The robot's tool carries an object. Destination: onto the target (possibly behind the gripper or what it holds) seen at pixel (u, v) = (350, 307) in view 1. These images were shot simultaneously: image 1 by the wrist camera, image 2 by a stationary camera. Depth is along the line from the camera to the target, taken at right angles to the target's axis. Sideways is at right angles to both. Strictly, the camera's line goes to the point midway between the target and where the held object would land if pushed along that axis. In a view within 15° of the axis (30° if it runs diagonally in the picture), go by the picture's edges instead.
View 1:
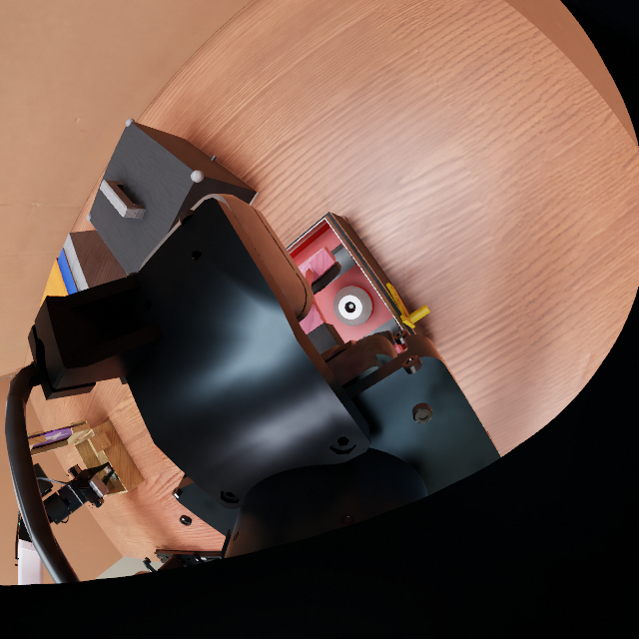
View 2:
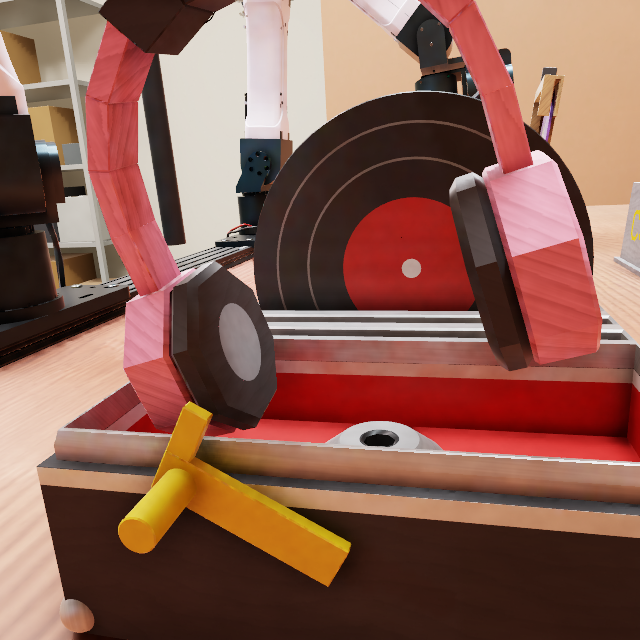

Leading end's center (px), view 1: (345, 309)
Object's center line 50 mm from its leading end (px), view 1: (343, 330)
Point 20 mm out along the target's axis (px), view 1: (343, 310)
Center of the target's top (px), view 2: (379, 438)
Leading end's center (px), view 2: (376, 383)
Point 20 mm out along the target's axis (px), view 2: (377, 370)
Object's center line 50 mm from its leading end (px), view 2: (309, 208)
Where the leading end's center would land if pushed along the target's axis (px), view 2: (378, 439)
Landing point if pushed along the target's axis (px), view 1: (350, 307)

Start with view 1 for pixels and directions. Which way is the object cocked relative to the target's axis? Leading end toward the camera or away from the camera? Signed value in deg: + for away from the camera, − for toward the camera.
10

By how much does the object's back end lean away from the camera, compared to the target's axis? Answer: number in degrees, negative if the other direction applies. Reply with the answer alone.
-10

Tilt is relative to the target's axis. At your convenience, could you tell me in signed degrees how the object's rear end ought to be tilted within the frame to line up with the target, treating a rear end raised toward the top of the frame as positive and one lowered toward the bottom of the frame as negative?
+15°
